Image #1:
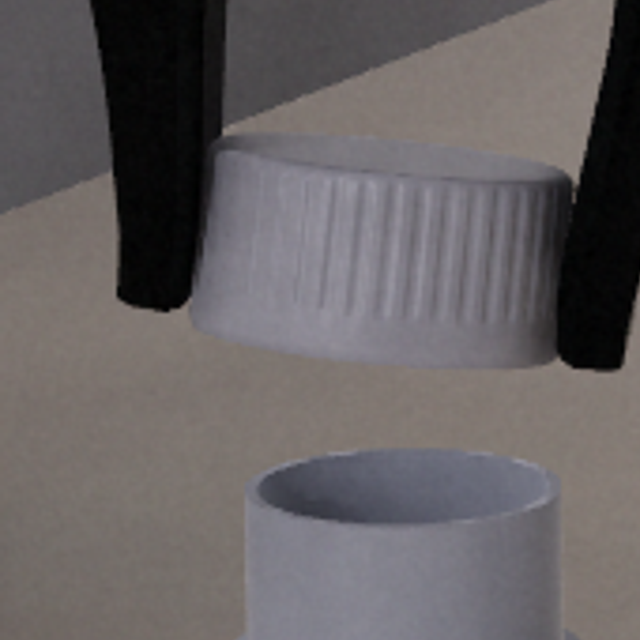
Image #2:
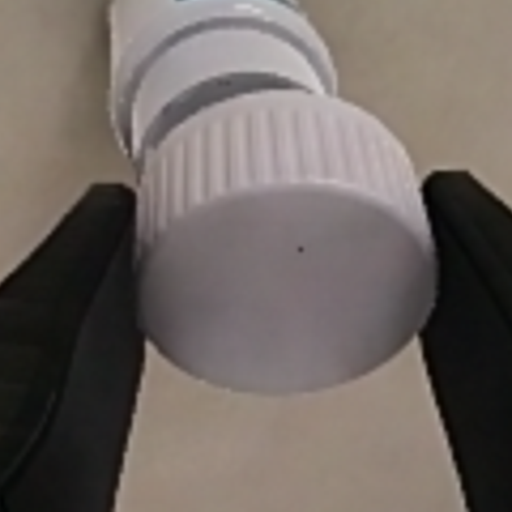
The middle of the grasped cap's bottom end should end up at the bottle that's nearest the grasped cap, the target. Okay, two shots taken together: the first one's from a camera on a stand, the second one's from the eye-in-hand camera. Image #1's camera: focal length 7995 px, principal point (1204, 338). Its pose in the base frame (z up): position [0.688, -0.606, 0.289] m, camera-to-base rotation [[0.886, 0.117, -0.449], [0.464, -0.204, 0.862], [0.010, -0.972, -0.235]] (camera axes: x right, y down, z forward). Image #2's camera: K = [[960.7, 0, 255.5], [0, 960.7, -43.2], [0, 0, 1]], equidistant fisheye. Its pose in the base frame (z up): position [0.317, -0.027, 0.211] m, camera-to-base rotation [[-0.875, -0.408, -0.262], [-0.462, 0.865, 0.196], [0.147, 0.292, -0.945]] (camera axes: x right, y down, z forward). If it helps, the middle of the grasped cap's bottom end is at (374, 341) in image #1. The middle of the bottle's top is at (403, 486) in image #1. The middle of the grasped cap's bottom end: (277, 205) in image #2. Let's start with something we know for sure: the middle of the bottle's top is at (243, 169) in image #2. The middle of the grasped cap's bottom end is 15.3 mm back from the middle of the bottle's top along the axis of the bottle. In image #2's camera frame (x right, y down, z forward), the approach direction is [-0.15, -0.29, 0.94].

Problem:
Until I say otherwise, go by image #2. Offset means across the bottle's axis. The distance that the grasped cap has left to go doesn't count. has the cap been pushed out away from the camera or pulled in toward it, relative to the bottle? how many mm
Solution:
pulled in toward the camera, 2.5 mm
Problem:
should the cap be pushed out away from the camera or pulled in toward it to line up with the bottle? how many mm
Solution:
pushed out away from the camera, 2.5 mm
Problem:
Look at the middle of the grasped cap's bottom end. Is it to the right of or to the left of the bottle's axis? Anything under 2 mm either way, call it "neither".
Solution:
Right
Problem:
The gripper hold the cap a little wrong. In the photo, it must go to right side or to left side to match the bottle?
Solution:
Left side
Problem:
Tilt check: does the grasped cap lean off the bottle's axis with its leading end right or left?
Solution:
Right
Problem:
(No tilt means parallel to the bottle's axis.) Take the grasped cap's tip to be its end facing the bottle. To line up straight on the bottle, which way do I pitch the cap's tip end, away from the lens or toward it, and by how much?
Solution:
Away from the lens, 5°
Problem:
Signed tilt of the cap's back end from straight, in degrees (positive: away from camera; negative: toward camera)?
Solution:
+5°
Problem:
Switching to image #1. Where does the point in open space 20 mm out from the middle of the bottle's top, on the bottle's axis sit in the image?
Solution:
(400, 286)
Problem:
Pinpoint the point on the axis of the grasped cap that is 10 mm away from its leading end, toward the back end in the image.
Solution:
(384, 238)
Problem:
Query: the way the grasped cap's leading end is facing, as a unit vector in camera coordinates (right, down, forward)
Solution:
[-0.11, 0.99, 0.11]
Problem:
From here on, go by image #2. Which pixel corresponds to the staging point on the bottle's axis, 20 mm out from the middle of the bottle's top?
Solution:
(265, 246)
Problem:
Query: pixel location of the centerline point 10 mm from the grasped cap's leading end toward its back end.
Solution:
(282, 256)
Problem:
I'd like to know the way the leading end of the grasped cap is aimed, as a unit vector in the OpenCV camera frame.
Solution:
[-0.05, -0.41, 0.91]
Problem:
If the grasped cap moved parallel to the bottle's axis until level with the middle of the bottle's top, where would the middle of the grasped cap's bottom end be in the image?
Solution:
(259, 149)
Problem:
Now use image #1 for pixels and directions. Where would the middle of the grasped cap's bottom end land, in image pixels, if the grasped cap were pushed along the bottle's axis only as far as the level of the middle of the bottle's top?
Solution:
(376, 494)
